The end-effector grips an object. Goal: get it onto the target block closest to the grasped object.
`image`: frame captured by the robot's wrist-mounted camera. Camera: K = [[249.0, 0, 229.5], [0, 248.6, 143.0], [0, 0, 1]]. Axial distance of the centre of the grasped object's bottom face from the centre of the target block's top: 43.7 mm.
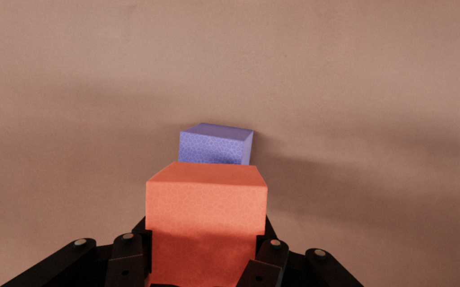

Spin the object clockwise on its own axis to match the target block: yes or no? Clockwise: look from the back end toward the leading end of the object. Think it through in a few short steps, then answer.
Across its leading end, its midline runs from (172, 201) to (253, 205)
Matched to the target block, that would run from (172, 198) to (253, 208)
So it's rolled about 5° counterclockwise
=> yes
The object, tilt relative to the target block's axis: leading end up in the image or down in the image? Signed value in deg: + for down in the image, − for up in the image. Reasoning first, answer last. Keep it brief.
Leading end at (212, 203)
50 mm back along its center line: (205, 233)
If it were straight, that would be at (186, 243)
The difference has a component of 10.2 px up in the image
At about 1.63 px/mm, that's 10.2 / 1.63 = 6.3 mm
Its back end leans asin(6.3 / 50) = 7° that way, so its leading end points down in the image
=> 7
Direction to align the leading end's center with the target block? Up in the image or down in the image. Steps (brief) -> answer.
Leading end at (212, 203), target block at (207, 168)
Gap along the axis ≈ 43.7 mm
Pushed straight on, it lands at (226, 182)
Its miss has a component of 13.0 px down in the image
Scale that way ≈ 1.04 px/mm
Offset = 13.0 / 1.04 = 12.5 mm
=> up
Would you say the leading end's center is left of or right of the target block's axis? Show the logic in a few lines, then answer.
Leading end at (212, 203), target block at (207, 168)
Gap along the axis ≈ 43.7 mm
Pushed straight on, it lands at (226, 182)
Its miss has a component of 18.5 px right
Scale that way ≈ 1.06 px/mm
Offset = 18.5 / 1.06 = 17.5 mm
=> right
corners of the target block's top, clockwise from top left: (179, 130), (244, 141), (236, 204), (175, 191)
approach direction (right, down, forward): [0.22, -0.21, 0.95]
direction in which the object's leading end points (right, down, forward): [0.01, -0.09, 1.00]
